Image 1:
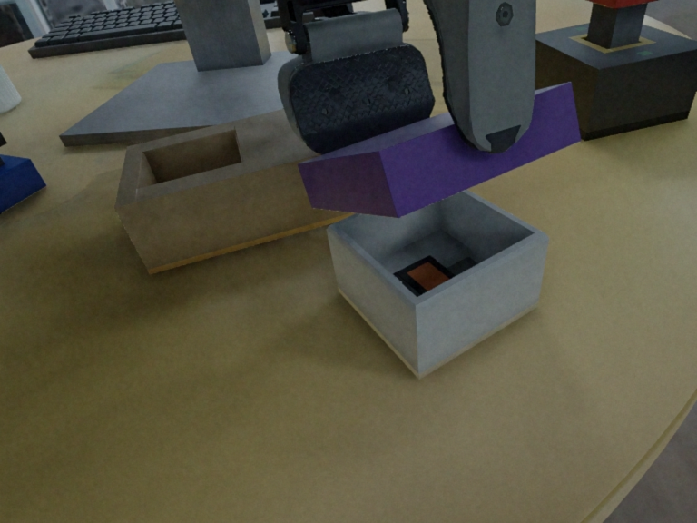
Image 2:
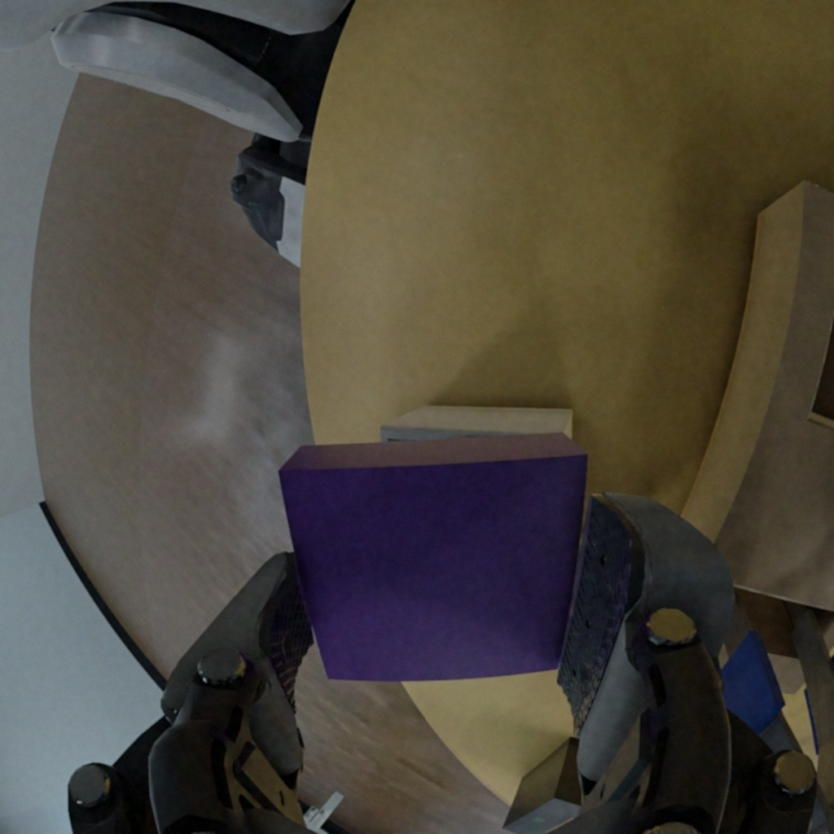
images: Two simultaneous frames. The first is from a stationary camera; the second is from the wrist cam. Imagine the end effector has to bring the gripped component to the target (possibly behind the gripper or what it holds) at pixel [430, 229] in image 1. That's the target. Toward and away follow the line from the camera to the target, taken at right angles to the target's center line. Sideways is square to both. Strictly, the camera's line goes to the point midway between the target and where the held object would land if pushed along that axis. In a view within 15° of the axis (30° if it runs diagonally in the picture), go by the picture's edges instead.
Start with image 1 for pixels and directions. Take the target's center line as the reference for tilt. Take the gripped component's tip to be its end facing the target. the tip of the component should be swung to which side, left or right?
left
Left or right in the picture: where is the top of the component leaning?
Left
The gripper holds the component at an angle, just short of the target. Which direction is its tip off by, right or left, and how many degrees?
Right, 13 degrees
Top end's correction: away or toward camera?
toward
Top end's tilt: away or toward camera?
away
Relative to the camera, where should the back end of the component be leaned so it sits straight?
Toward the camera
